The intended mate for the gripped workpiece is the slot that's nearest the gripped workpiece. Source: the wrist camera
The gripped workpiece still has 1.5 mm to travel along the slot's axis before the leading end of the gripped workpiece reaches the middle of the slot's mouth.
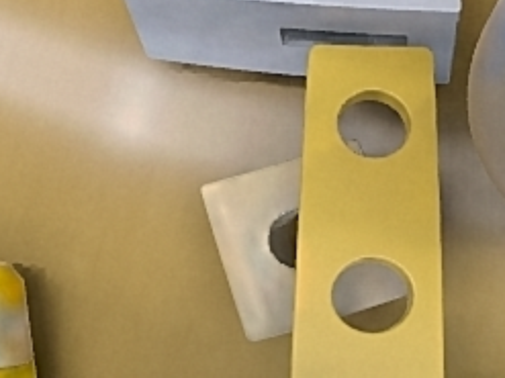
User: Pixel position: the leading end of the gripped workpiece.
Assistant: (371, 49)
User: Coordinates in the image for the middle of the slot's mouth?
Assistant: (343, 41)
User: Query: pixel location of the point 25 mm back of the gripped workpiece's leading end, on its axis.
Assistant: (369, 178)
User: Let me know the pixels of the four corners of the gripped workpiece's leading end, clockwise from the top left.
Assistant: (312, 38), (433, 46), (428, 57), (311, 50)
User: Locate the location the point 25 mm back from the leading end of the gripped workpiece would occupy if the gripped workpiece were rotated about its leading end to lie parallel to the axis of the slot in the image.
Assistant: (360, 170)
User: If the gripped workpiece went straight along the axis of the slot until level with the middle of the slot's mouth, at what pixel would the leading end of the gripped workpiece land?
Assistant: (372, 42)
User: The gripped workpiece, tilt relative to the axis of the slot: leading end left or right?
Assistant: left
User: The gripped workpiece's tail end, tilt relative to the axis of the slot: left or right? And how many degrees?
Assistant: 4° right
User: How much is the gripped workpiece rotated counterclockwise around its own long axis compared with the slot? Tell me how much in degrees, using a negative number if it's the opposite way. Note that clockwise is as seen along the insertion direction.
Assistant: -7
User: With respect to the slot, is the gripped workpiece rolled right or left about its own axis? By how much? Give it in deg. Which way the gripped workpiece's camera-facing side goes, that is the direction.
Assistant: 7° right
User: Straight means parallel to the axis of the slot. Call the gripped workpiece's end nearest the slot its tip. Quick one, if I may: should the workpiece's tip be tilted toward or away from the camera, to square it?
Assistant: Away
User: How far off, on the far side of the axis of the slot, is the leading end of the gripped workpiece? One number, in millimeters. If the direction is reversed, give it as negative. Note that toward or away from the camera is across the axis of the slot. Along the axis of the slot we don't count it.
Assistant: -0.6
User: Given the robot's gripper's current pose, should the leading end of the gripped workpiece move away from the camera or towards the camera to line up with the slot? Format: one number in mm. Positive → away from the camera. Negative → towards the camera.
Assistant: 0.6
